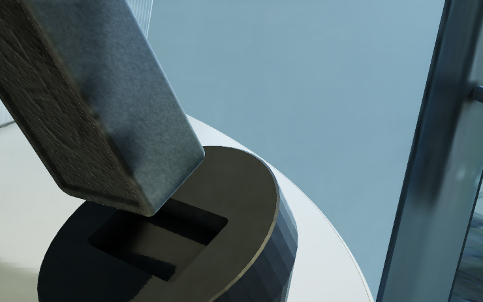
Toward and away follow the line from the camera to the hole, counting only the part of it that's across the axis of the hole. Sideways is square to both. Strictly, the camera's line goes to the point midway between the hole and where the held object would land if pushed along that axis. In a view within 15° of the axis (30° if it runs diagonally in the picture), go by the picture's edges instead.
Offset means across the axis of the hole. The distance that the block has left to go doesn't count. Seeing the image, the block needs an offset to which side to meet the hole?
The left
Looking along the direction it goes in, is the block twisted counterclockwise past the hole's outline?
Yes.
